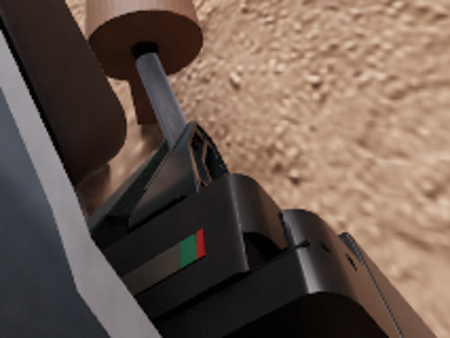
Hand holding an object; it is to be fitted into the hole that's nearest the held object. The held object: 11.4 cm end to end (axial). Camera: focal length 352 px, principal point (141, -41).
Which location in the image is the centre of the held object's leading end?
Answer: (146, 60)

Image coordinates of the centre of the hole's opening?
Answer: (145, 50)

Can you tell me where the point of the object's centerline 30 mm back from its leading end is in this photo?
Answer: (169, 114)

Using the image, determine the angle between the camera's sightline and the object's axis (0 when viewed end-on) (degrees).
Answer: 61°

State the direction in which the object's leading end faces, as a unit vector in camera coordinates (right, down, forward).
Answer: [-0.35, -0.64, 0.69]

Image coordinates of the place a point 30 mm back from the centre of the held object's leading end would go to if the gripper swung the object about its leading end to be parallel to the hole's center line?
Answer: (154, 116)

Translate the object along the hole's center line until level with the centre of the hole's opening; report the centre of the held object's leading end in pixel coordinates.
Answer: (145, 50)

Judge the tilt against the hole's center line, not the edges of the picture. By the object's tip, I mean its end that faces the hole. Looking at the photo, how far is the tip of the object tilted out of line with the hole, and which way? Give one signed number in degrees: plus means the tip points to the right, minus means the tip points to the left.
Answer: -14°

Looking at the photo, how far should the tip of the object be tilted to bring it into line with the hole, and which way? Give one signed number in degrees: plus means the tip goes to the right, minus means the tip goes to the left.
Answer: 14°

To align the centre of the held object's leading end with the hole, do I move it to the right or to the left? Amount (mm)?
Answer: 0.0 mm
